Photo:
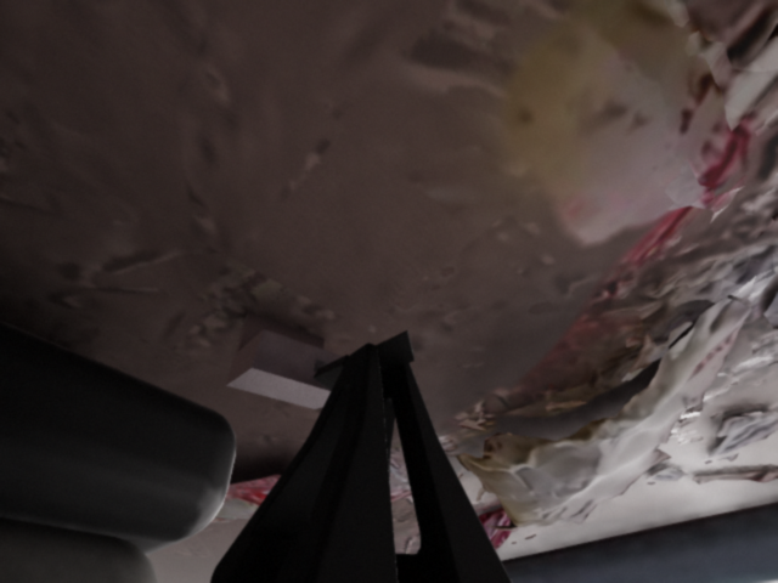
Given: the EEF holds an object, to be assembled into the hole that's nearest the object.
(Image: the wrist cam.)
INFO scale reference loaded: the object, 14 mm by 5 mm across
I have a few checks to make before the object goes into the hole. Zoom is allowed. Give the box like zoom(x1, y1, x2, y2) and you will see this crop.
zoom(250, 310, 380, 440)
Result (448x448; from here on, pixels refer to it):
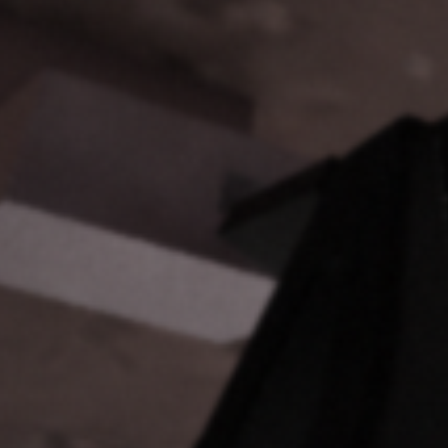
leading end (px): (263,249)
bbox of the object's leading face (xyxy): [211, 204, 313, 294]
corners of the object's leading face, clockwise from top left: (229,204), (313,261), (297,294), (211,237)
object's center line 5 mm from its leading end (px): (279,242)
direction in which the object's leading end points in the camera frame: [-0.55, 0.36, 0.76]
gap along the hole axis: 6.4 mm
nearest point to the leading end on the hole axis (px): (291,197)
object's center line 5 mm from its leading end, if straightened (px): (280,243)
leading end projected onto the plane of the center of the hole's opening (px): (243,257)

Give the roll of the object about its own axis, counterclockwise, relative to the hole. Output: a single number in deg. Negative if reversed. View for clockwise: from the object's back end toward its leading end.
-16.6

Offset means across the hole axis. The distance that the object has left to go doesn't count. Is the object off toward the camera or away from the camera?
toward the camera

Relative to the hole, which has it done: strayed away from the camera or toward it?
toward

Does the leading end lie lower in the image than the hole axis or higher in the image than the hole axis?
lower

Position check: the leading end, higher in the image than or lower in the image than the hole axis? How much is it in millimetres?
lower, 5.0 mm

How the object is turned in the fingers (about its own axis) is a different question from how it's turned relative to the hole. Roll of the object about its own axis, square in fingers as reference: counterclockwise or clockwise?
clockwise
